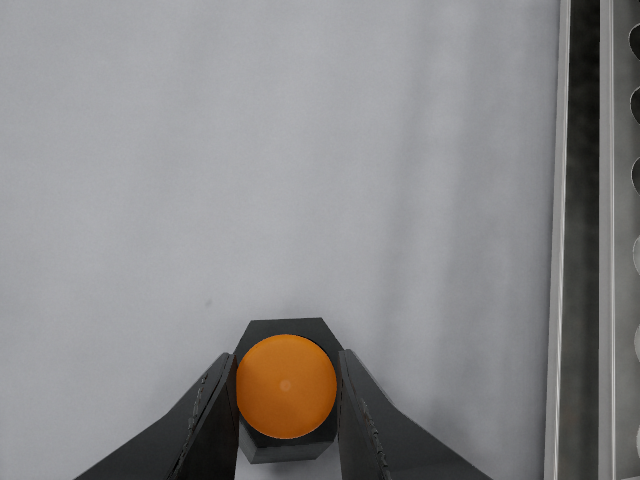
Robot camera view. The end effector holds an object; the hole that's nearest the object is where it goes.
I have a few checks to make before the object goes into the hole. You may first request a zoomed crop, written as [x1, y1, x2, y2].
[170, 250, 400, 480]
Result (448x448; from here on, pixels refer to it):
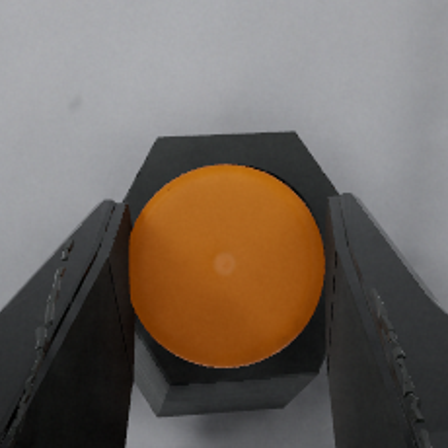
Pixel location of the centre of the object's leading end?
[229, 267]
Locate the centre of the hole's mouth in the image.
[235, 251]
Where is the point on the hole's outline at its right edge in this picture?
[324, 254]
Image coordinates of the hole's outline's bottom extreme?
[234, 343]
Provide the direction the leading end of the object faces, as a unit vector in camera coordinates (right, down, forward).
[0.00, 0.24, 0.97]
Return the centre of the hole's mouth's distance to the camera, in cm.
17.2 cm
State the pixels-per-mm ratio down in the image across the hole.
8.1
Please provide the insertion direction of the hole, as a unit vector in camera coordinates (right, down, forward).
[-0.14, 0.41, 0.90]
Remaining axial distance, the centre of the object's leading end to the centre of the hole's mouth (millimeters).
Unclear from nearly end-on: about 6 to 24 mm. A side view would help.
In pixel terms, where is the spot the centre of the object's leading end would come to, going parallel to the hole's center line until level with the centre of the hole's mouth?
[217, 294]
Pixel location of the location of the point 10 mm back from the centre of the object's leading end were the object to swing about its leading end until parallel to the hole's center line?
[238, 246]
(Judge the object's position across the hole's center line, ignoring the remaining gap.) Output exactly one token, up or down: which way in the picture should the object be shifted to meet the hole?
up
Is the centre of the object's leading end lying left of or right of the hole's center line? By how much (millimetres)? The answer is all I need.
2 mm left
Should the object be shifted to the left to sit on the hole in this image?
No
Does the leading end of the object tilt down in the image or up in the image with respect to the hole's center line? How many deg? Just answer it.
10.4° up
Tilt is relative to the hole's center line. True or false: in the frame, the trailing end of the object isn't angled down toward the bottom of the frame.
False
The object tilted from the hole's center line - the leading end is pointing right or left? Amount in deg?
7.9° right
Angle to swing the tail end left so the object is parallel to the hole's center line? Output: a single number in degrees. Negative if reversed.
-7.9
